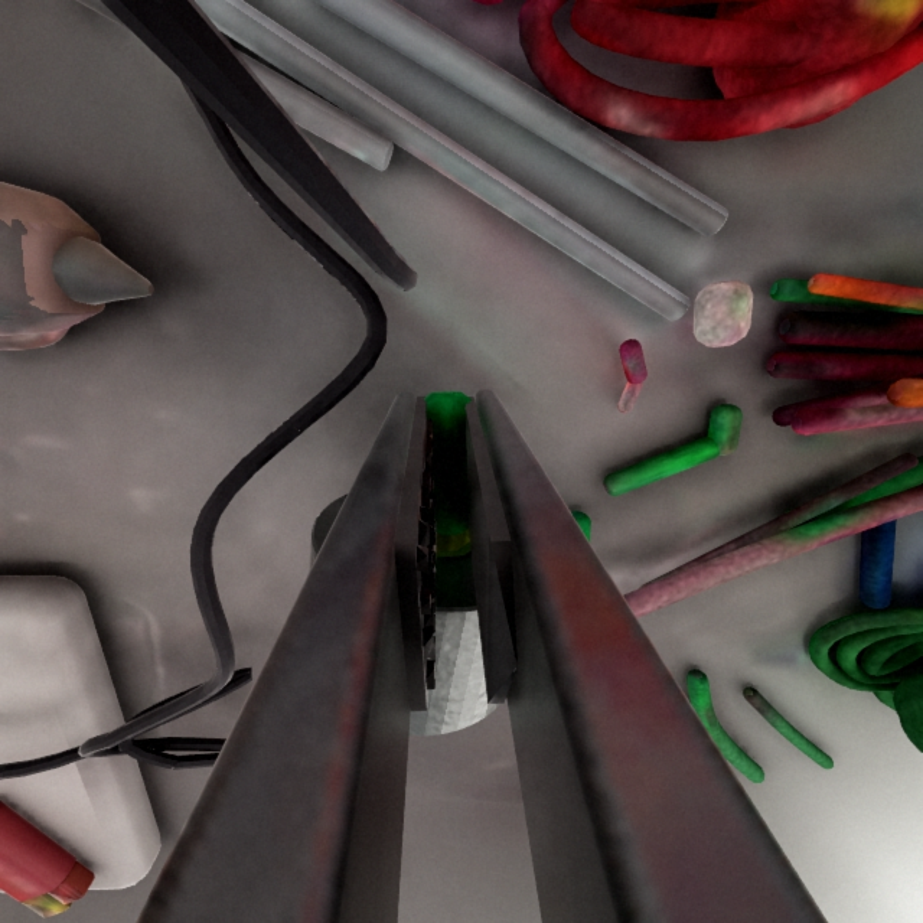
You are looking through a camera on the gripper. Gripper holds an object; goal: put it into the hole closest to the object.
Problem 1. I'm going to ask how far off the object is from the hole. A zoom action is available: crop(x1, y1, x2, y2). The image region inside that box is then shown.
crop(310, 340, 560, 590)
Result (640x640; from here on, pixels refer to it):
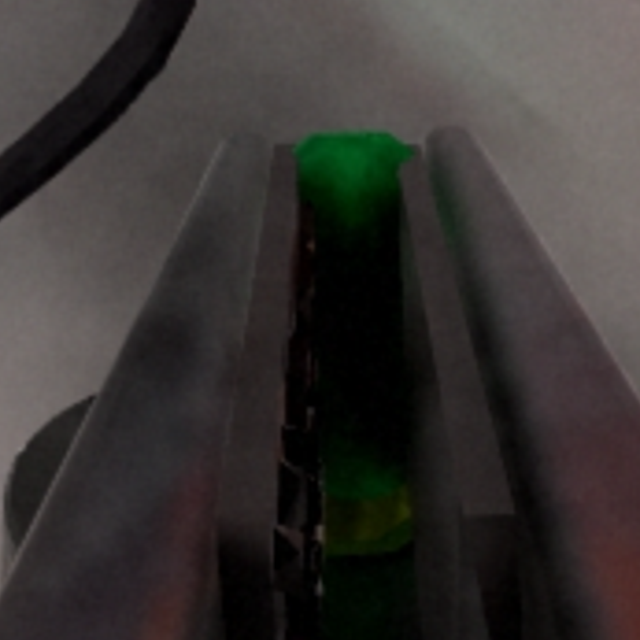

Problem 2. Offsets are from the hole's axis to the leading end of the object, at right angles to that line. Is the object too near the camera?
Yes

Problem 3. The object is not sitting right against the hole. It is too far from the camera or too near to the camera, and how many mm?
Too near to the camera, by 3.0 mm.

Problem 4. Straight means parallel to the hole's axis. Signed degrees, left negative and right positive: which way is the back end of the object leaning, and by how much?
-11°

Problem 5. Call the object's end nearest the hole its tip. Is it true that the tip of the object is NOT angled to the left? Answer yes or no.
yes
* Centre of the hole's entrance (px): (315, 488)
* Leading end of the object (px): (360, 485)

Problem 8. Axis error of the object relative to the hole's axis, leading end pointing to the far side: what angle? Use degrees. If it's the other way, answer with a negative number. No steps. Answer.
-7

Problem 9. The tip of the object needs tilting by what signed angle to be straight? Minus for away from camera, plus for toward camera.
-7°
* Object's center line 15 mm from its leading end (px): (354, 307)

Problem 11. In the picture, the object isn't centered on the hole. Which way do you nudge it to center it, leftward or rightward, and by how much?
Leftward, 3.7 mm

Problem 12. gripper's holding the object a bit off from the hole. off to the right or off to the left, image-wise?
to the right
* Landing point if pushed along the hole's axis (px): (355, 513)
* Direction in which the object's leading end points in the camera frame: [0.03, 0.98, 0.21]
